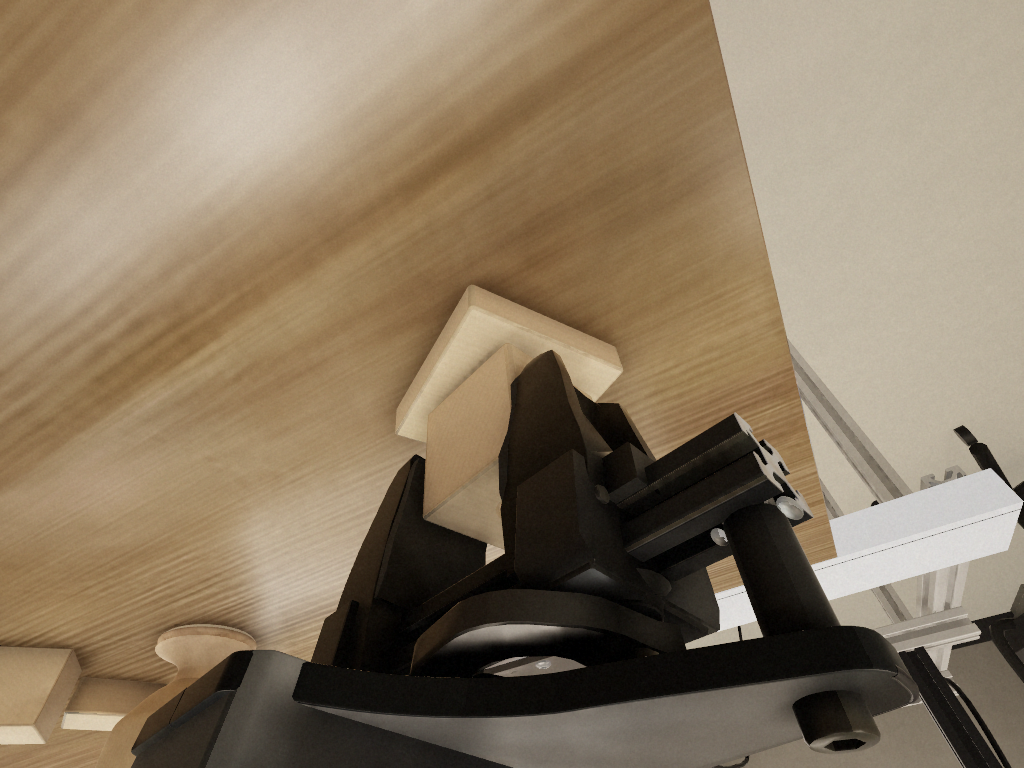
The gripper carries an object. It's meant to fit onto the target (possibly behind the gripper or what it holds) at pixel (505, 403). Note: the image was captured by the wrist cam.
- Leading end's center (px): (509, 406)
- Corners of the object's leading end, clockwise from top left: (425, 416), (506, 340), (593, 397), (512, 459)
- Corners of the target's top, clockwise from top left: (471, 304), (626, 370), (530, 474), (392, 435)
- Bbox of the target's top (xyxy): [392, 304, 626, 474]
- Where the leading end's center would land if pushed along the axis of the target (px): (508, 398)
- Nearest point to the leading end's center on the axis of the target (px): (506, 412)
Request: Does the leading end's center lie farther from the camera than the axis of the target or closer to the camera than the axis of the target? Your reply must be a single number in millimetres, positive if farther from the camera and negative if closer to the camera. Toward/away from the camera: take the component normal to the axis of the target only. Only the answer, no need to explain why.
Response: -1.9
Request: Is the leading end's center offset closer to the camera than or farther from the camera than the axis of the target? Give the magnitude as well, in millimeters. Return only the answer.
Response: Closer, 1.9 mm
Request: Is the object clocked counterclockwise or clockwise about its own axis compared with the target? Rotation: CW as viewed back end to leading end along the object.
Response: Clockwise
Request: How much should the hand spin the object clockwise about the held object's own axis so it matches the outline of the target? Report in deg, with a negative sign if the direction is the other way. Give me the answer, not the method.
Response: -12
